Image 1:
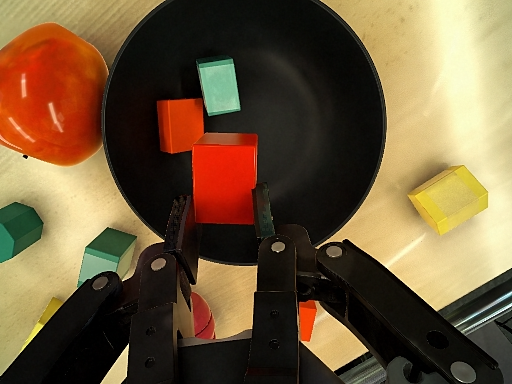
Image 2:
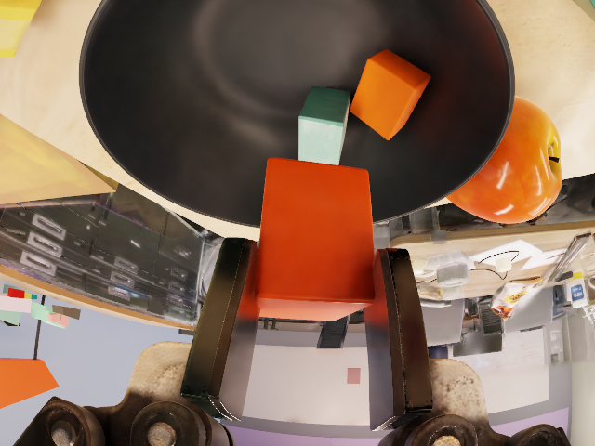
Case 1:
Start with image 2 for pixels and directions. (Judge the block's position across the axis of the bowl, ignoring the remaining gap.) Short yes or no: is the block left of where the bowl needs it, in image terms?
No
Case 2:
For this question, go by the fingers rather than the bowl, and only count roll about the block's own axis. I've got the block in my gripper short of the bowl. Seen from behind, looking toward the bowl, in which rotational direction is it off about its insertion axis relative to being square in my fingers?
Clockwise
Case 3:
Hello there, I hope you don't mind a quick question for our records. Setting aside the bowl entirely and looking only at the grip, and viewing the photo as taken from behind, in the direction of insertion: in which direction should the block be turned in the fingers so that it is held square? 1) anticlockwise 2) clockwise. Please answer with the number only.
1
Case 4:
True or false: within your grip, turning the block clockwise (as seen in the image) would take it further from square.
True
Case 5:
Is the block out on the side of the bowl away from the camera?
No
